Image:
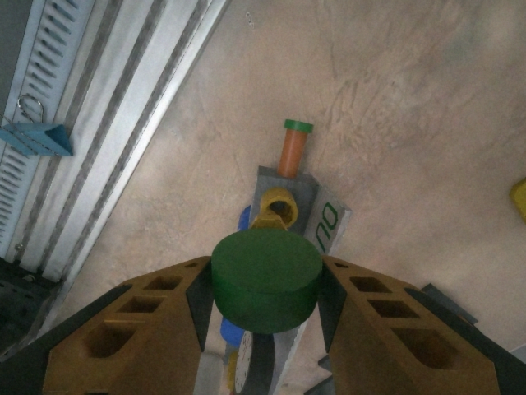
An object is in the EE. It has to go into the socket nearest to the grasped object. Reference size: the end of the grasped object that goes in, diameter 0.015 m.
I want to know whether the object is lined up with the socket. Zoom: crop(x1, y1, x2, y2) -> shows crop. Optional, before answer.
crop(210, 170, 310, 270)
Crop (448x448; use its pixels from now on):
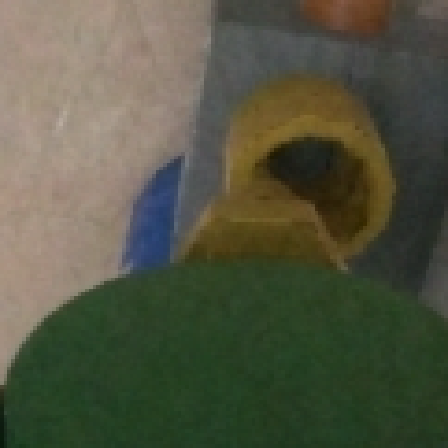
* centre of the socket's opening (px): [310, 195]
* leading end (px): [262, 216]
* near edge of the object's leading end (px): [256, 176]
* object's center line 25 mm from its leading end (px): [258, 286]
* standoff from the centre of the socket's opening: 3.9 mm
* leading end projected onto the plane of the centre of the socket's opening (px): [261, 205]
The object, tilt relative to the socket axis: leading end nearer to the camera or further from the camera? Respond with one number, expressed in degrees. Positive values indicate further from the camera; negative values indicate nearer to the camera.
5.6
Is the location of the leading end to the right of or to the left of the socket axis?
left
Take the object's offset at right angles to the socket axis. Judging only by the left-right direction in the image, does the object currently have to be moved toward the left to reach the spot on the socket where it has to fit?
No
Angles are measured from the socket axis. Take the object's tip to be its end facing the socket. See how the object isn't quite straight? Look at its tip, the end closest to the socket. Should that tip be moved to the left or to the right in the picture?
Left
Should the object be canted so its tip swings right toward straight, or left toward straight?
Left
